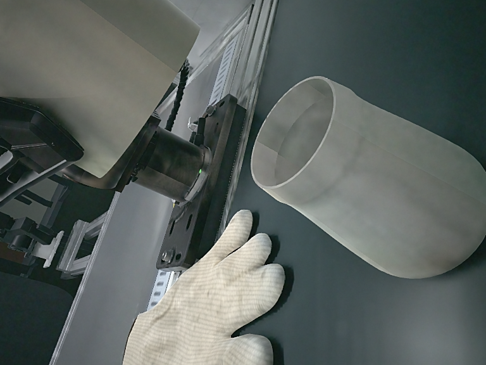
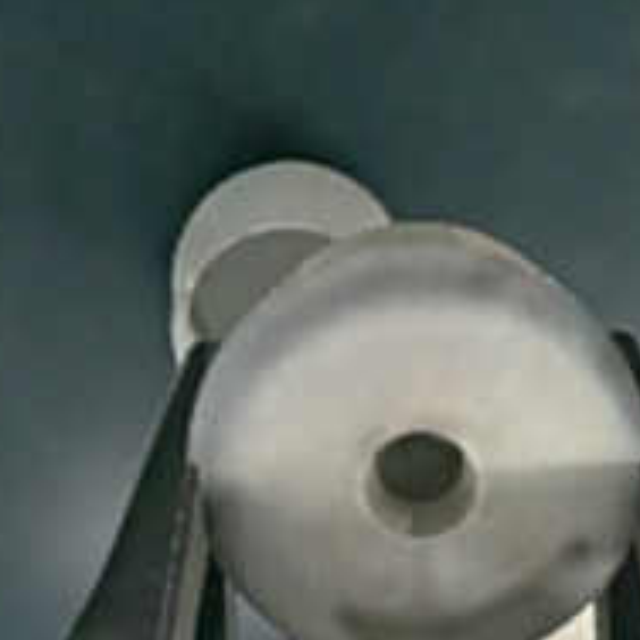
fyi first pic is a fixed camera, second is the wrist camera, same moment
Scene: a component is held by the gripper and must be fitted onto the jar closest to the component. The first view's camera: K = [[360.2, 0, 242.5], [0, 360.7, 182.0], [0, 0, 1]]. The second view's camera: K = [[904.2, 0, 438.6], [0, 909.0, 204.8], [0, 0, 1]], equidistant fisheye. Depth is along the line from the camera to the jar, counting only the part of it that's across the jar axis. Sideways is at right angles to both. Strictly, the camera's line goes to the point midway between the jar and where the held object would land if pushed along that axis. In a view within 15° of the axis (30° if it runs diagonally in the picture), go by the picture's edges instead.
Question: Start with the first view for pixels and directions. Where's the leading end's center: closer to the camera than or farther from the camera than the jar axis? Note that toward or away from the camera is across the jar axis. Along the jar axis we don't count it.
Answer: Closer
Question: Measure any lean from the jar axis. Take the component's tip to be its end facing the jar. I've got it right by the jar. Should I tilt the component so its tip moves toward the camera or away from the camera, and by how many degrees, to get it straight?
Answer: Tip away from the camera, 4°
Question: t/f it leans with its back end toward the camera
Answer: false
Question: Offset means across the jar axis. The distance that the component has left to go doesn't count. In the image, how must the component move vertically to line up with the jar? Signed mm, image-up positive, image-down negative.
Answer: +13.7 mm
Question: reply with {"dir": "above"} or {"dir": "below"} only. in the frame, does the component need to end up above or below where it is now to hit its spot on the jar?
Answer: {"dir": "above"}
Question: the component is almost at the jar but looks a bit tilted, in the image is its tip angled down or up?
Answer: its tip is angled down.
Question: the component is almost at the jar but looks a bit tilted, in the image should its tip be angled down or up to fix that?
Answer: its tip should be angled up.
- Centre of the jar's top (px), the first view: [288, 131]
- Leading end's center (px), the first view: [147, 101]
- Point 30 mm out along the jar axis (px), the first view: [221, 91]
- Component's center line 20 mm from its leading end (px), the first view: [80, 55]
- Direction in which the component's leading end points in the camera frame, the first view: [0.76, 0.50, 0.40]
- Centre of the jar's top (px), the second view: [289, 339]
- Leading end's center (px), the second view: [417, 395]
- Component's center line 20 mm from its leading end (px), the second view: [418, 438]
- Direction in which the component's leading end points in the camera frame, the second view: [-0.03, -0.06, 1.00]
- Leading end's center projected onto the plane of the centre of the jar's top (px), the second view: [382, 325]
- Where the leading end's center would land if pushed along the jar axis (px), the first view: [284, 174]
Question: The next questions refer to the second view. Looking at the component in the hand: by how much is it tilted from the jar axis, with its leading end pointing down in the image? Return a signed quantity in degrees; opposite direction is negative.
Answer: 1
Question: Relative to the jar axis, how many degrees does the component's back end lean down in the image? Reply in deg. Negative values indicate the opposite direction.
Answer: -1
